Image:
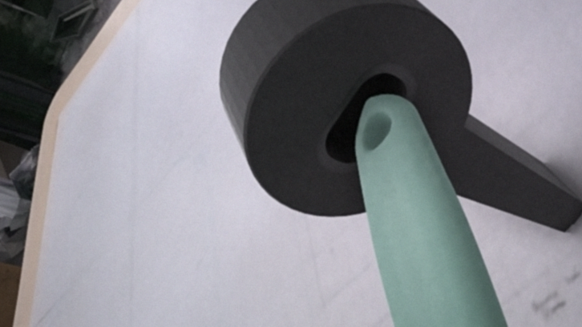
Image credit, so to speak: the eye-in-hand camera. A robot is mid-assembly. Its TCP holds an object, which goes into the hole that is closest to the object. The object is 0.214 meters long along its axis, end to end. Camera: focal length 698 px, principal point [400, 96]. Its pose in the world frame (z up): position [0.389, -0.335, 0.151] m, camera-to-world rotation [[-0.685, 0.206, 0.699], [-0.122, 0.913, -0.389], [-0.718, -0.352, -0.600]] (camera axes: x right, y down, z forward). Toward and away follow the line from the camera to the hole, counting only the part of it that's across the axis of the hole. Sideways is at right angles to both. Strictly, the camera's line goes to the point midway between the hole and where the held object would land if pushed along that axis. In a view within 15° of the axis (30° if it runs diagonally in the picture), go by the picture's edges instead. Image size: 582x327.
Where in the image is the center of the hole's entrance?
[366, 119]

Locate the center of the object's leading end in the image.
[378, 104]

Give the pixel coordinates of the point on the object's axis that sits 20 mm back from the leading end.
[405, 186]

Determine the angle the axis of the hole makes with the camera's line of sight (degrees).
38.9

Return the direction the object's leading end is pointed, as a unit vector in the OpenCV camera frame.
[-0.25, -0.68, 0.69]

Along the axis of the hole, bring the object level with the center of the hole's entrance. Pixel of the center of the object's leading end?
[375, 101]

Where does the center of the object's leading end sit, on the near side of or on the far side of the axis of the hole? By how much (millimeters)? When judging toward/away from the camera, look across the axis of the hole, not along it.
2.2 mm to the near side

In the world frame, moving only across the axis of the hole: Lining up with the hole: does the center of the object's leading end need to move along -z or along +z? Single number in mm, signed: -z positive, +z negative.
0.7

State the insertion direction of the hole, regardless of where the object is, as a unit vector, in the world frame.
[0.73, -0.69, 0.00]

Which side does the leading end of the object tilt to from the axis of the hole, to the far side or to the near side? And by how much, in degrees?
6.1° to the near side

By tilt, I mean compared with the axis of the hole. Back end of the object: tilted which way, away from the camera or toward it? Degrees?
Away from the camera, 6.1°

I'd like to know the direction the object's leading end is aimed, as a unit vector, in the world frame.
[0.51, -0.86, 0.00]

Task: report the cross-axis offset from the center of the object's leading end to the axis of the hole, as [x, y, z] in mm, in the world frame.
[2.8, 3.0, -0.7]
